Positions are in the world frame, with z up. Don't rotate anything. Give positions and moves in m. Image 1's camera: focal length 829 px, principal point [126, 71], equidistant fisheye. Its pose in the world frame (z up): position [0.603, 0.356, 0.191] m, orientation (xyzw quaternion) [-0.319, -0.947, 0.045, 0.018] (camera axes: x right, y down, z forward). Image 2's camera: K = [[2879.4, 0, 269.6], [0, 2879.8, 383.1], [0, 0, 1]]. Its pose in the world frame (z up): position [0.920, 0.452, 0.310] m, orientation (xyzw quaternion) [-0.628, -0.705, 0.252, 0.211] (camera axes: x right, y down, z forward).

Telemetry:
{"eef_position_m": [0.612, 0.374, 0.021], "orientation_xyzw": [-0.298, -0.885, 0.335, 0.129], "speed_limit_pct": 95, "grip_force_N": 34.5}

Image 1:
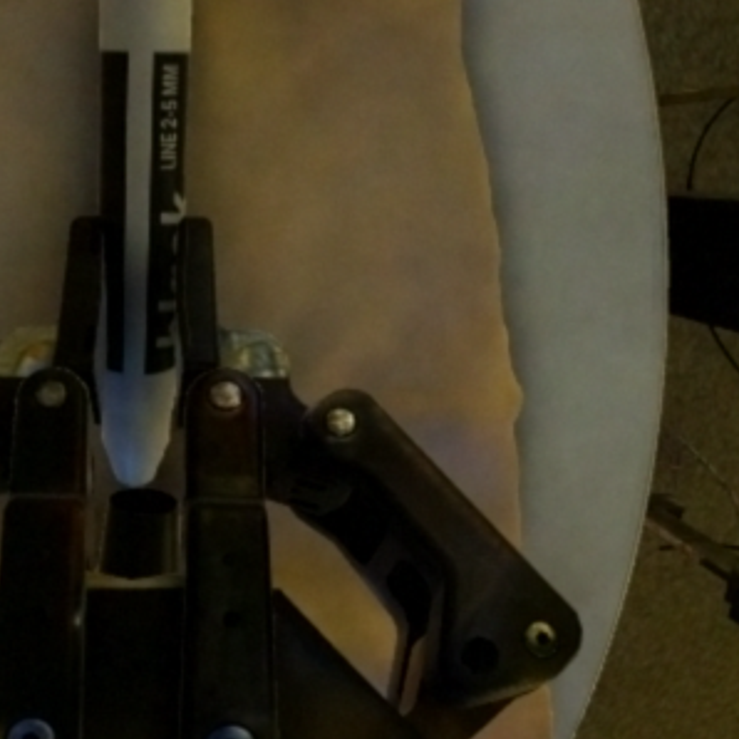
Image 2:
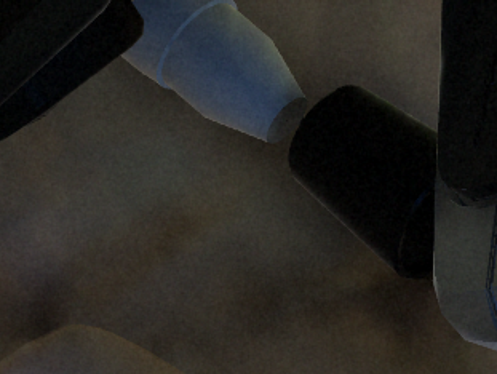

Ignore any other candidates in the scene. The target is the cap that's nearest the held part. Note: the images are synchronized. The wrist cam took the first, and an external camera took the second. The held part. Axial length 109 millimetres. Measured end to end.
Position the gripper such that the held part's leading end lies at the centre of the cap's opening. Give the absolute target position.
[0.614, 0.380, 0.021]

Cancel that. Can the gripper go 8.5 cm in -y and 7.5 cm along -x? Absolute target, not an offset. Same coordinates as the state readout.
[0.537, 0.289, 0.021]
